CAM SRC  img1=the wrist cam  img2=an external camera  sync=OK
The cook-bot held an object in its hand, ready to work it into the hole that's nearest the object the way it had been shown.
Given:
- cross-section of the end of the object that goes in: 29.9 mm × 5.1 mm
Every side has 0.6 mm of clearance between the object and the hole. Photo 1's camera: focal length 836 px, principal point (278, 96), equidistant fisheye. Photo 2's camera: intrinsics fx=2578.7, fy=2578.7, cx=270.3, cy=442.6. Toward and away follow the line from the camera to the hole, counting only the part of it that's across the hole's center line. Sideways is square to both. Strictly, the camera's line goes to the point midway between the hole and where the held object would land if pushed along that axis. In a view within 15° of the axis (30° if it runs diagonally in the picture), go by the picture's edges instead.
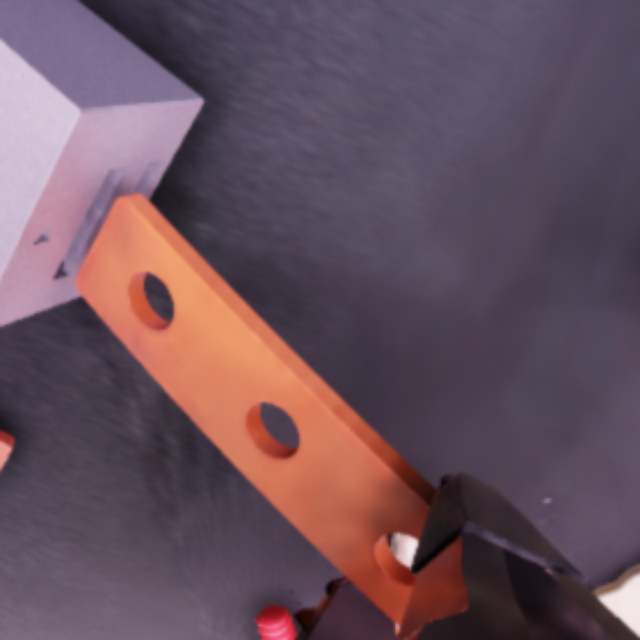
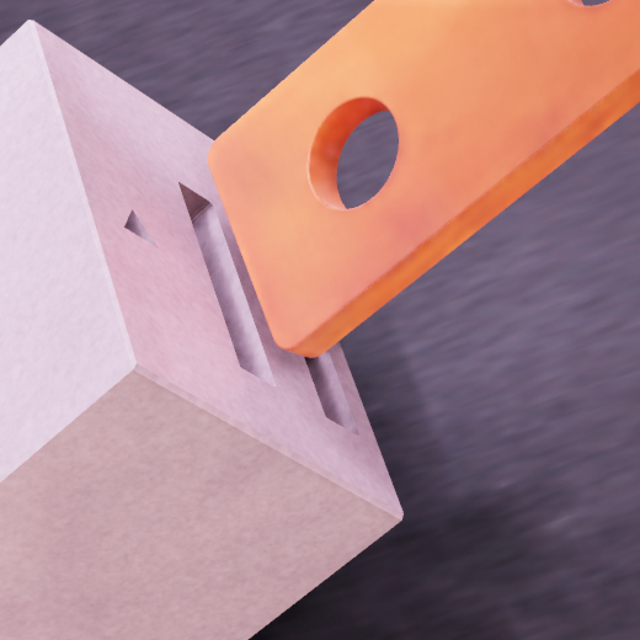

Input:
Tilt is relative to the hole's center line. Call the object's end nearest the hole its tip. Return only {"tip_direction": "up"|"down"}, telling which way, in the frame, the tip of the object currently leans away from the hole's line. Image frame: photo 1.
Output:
{"tip_direction": "up"}
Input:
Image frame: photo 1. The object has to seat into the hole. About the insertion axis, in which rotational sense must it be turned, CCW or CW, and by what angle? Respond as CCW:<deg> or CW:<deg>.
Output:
CW:10.4
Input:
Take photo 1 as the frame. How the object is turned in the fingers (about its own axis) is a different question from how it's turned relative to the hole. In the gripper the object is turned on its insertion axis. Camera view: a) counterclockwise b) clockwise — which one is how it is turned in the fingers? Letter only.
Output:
a
